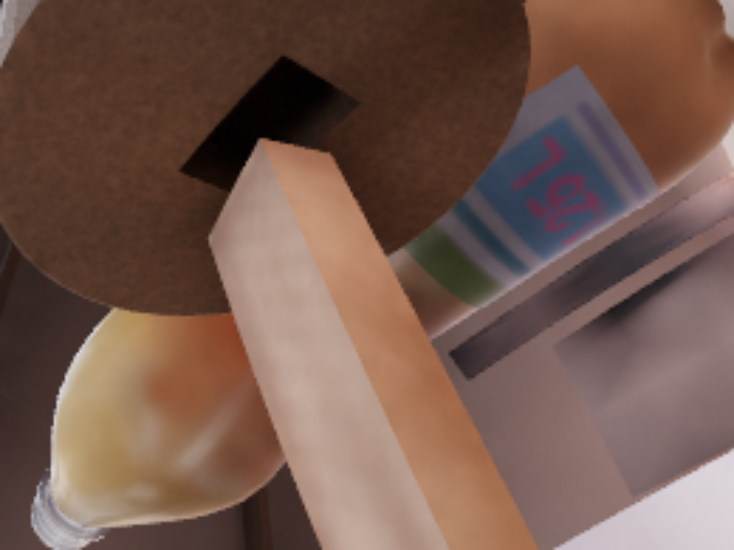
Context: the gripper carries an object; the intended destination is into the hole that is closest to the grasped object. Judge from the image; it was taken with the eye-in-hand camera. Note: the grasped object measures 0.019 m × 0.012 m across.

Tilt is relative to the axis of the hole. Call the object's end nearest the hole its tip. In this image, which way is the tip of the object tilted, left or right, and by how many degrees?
Left, 3 degrees

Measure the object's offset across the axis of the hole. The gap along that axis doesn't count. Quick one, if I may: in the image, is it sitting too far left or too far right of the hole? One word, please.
left

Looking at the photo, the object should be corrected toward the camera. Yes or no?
Yes

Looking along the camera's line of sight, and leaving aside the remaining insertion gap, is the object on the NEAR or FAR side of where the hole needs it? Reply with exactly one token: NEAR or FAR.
FAR

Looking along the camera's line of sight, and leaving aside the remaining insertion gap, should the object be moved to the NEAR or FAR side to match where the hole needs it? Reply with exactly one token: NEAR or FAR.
NEAR

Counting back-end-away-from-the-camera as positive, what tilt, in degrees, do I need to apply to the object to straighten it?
2 degrees

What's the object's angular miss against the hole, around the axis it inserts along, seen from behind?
14 degrees counterclockwise
